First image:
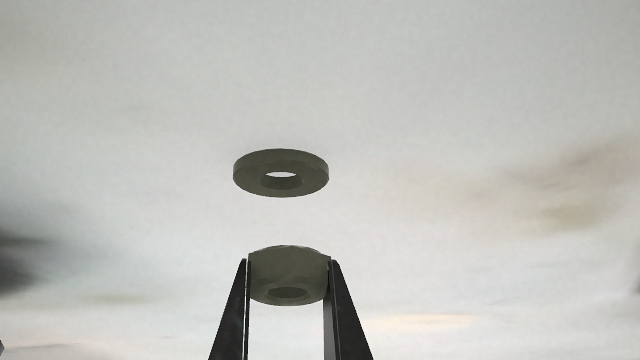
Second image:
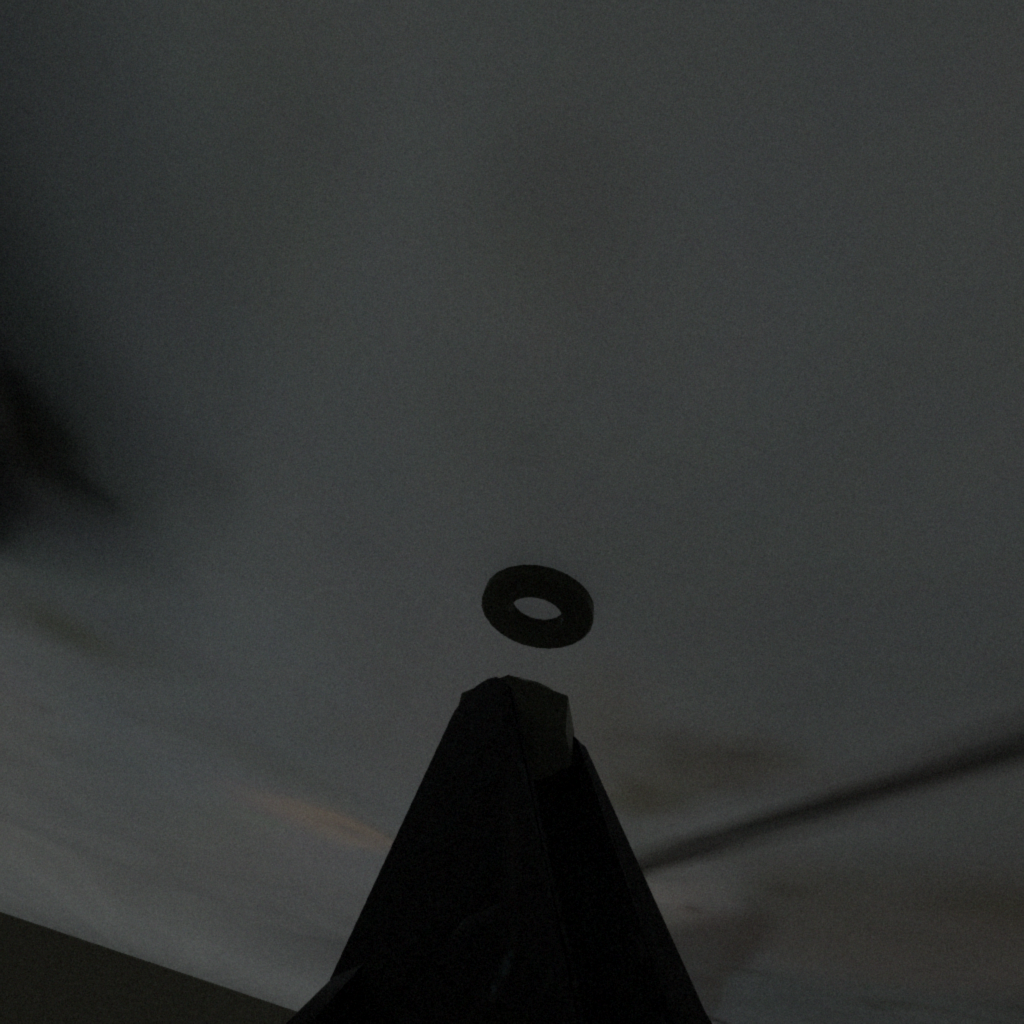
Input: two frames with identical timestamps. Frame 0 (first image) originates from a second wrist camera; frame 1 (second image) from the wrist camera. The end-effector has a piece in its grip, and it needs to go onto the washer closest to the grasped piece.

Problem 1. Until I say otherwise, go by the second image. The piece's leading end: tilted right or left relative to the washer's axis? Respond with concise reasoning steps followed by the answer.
Leading end at (519, 706)
10 mm back along its center line: (508, 782)
If it were straight, that would be at (503, 783)
The difference has a component of 4.8 px right
At about 8.42 px/mm, that's 4.8 / 8.42 = 0.6 mm
Its rear end leans asin(0.6 / 10) = 3° that way, so its leading end points left
Answer: left

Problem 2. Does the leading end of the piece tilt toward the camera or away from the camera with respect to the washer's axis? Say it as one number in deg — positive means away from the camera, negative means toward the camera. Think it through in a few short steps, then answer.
Leading end at (519, 706)
10 mm back along its center line: (508, 782)
If it were straight, that would be at (503, 783)
The difference has a component of 2.5 px toward the camera
At about 3.34 px/mm, that's 2.5 / 3.34 = 0.7 mm
Its rear end leans asin(0.7 / 10) = 4° that way, so its leading end points away from the camera
Answer: 4

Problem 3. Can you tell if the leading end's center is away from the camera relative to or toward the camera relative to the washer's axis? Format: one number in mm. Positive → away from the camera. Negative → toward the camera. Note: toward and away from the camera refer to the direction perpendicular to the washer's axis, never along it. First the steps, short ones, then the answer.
The second image: leading end at (519, 706), washer at (535, 615)
The first image: leading end at (287, 258), washer at (280, 181)
Let g be the gap along the axis, d the offset away from the second image's camera, and s the offset to the right in the second image
s ≈ 0.5 mm
In the second image it looks 12.3 mm out along the axis: 0.79 g + 0.61 d = 12.3
In the first image it looks 1.4 mm across the axis (right is positive): 0.63 d + 0.78 s = 1.4
Solving: g = 14.3 mm, d = 1.6 mm
Answer: 1.6
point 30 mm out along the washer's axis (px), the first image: (278, 350)
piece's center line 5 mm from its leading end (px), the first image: (287, 286)
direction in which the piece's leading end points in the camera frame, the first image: [-0.01, -0.88, 0.47]
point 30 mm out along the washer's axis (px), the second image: (488, 831)
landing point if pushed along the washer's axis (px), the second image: (537, 622)
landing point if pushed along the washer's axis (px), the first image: (288, 183)

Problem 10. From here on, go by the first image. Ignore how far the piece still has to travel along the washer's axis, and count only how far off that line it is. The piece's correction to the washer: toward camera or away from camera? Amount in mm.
Toward camera, 0.9 mm.

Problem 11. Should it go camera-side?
Yes.
